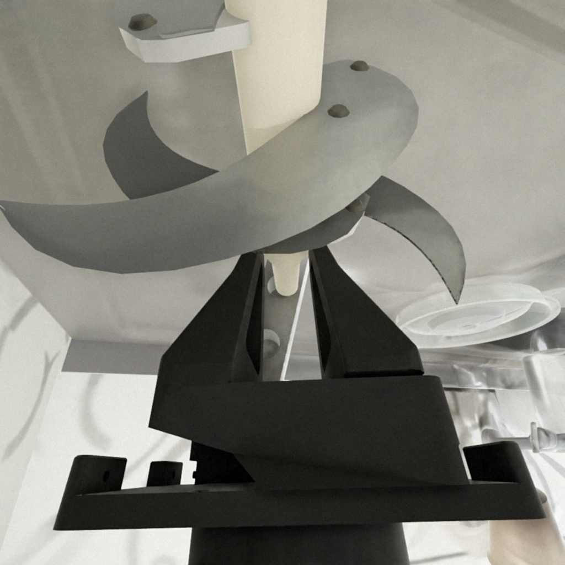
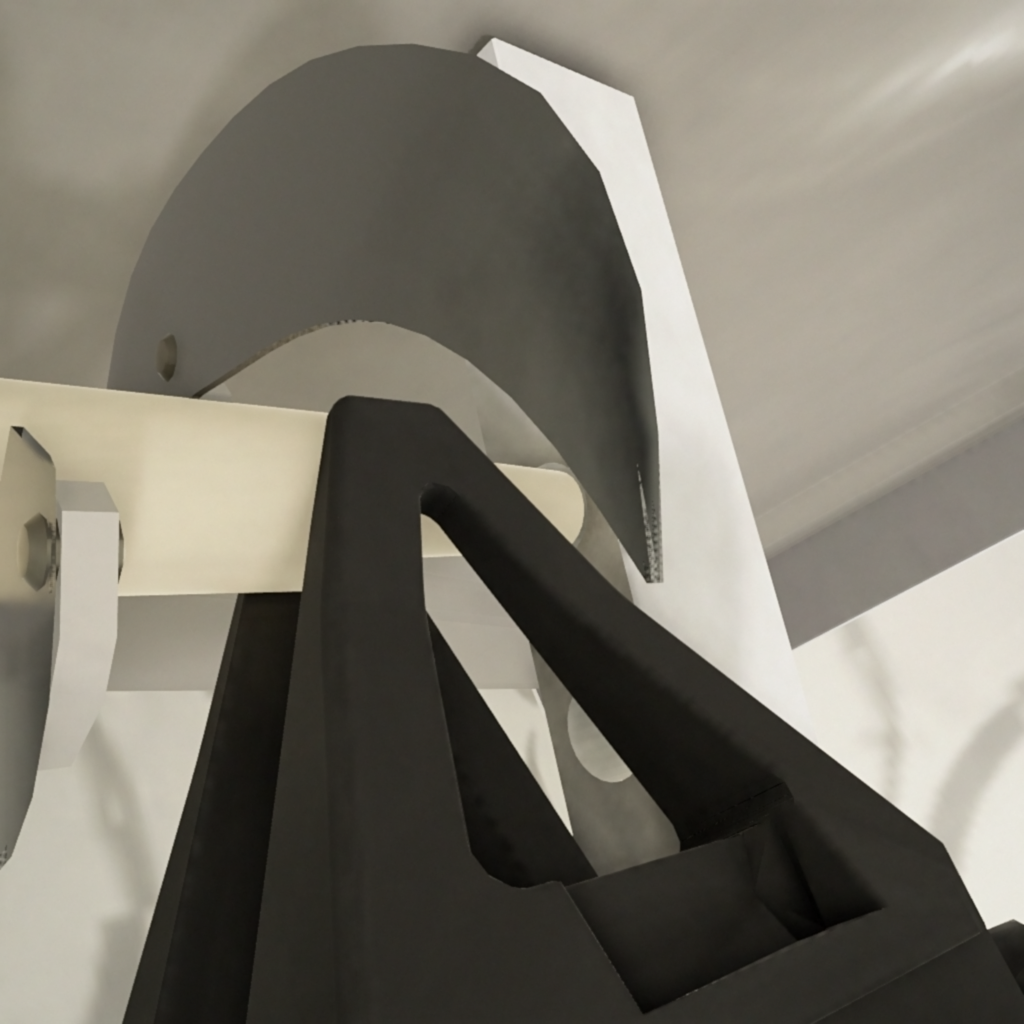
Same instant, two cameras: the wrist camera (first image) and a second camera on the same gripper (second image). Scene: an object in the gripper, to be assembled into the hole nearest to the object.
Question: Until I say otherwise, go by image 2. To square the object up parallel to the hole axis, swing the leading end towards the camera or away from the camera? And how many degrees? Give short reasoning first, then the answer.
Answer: If it were straight, the object would be seen about 45° from end-on
It's seen about 48° from end-on
Its rear end leans 48 - 45 = 3° away from the camera, so its leading end points towards the camera
Answer: Away, 3°
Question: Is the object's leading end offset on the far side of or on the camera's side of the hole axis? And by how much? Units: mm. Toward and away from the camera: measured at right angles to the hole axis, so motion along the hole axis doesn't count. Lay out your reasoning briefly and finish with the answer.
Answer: Image 2: leading end at [556, 511], hole at [551, 511]
Image 1: leading end at [286, 286], hole at [280, 285]
Let g be the gap along the axis, d the offset away from image 2's camera, and s the offset downward in image 2
s ≈ 0.0 mm
In image 2 it looks -0.7 mm out along the axis: 0.71 g + 0.71 d = -0.7
In image 1 it looks 3.4 mm across the axis (right is positive): -0.85 d - 0.53 s = 3.4
Solving: g = 3.0 mm, d = -4.0 mm
Answer: Camera's side, 4.0 mm
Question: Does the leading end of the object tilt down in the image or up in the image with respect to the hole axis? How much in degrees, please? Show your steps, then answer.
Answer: Leading end at [556, 511]
50 mm back along its center line: [236, 498]
If it were straight, that would be at [247, 518]
The difference has a component of 20.9 px up in the image
At about 8.67 px/mm, that's 20.9 / 8.67 = 2.4 mm
Its rear end leans asin(2.4 / 50) = 3° that way, so its leading end points down in the image
Answer: Down, 3°
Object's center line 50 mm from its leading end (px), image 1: [284, 223]
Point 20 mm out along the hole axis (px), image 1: [280, 267]
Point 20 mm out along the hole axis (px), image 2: [451, 513]
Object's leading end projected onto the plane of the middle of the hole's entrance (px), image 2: [570, 510]
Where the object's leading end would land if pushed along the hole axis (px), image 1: [286, 288]
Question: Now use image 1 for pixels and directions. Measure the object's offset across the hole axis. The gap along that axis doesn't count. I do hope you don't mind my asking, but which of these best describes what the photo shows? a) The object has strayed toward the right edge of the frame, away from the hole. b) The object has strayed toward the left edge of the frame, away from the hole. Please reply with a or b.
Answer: a
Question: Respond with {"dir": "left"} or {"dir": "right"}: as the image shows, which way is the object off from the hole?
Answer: {"dir": "right"}
